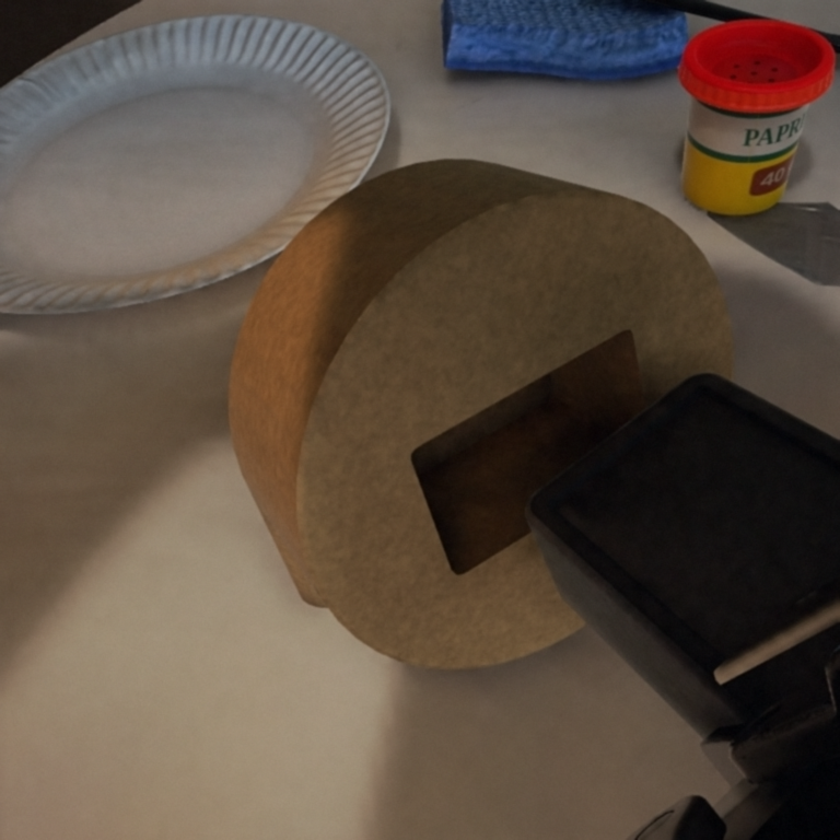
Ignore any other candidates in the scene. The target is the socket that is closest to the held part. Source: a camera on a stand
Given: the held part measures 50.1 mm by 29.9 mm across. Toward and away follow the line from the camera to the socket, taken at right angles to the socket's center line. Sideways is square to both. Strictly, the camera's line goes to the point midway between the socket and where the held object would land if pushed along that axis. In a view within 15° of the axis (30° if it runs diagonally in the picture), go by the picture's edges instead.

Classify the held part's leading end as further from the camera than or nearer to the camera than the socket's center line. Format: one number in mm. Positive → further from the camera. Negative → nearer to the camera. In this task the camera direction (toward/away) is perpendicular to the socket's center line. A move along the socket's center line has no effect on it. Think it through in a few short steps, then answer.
Leading end at (624, 479), socket at (542, 454)
Gap along the axis ≈ 10.7 mm
Pushed straight in, it lands at (592, 458)
Its miss has a component of 43.6 px further from the camera
Scale that way ≈ 3.25 px/mm
Offset = 43.6 / 3.25 = 13.4 mm
So: 13.4
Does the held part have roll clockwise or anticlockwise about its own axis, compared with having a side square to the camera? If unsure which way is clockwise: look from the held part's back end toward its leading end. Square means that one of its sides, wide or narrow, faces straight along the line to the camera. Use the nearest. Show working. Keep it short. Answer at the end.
Across its leading end, its midline runs from (538, 544) to (706, 416)
Square to the camera, that would run from (556, 565) to (693, 391)
So it's rolled about 23° clockwise
So: Clockwise
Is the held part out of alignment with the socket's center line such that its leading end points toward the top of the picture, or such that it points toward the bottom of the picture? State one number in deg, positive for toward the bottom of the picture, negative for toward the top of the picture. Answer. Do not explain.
-3
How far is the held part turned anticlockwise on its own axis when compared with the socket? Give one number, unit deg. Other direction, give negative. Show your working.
Across its leading end, its midline runs from (538, 544) to (706, 416)
Matched to the socket, that would run from (535, 534) to (707, 427)
So it's rolled about 8° anticlockwise
So: 8
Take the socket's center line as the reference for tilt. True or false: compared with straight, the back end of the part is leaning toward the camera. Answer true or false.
false
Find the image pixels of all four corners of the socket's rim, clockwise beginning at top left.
(408, 452), (631, 325), (653, 456), (454, 579)
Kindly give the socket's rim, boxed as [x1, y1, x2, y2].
[408, 325, 653, 579]
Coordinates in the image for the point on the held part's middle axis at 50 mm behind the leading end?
(822, 627)
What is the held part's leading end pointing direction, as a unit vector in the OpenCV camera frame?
[-0.48, -0.45, 0.75]
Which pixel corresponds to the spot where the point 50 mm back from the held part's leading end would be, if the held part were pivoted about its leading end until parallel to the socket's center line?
(822, 610)
